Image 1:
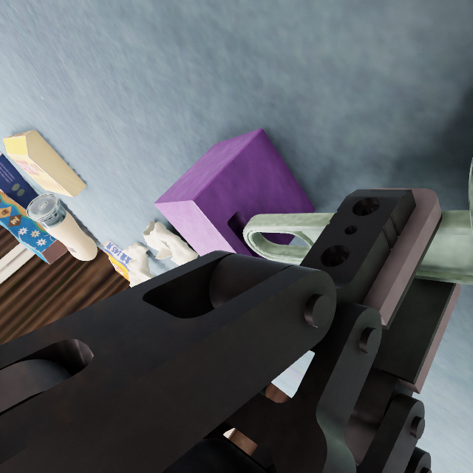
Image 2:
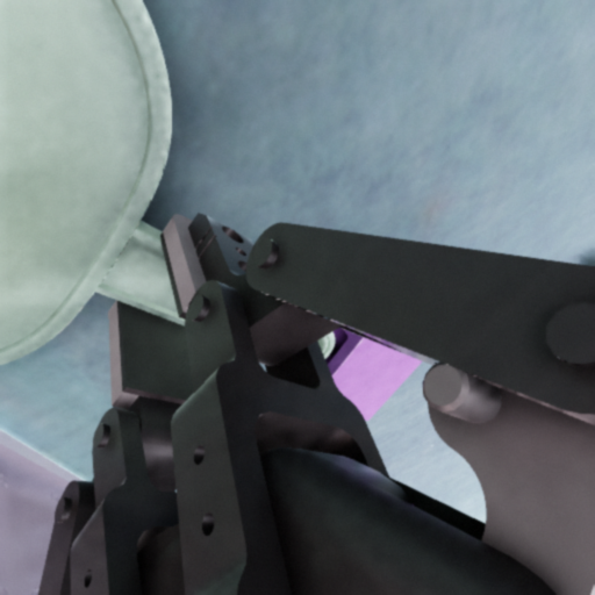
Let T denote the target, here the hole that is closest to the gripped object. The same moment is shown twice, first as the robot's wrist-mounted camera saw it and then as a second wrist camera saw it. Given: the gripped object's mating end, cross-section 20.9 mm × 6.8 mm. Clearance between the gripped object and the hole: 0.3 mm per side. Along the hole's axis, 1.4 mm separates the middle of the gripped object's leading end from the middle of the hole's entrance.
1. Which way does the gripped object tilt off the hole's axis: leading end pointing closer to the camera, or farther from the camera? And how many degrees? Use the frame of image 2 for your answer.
1 degree closer

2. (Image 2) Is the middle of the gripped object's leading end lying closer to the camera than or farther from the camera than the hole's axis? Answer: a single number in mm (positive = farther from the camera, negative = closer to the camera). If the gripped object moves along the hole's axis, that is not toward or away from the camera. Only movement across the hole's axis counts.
0

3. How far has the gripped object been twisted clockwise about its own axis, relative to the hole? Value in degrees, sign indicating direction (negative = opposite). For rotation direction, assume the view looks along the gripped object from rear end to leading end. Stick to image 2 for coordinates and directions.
-1

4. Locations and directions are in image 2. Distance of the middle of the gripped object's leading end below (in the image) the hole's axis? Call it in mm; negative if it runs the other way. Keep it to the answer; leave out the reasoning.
0

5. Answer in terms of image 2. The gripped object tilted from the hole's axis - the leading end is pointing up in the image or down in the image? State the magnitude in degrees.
12 degrees down
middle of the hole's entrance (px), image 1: (247, 236)
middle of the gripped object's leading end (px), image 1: (249, 237)
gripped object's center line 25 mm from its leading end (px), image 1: (302, 240)
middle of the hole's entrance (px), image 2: (327, 351)
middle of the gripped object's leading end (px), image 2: (325, 350)
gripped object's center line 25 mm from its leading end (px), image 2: (272, 326)
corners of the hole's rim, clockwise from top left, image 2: (339, 322), (348, 337), (316, 379), (307, 364)
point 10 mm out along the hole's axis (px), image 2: (306, 348)
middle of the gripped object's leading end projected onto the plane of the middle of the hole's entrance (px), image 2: (328, 351)
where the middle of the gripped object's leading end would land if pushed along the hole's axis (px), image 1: (247, 237)

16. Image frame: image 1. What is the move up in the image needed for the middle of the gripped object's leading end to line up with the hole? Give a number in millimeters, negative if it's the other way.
0
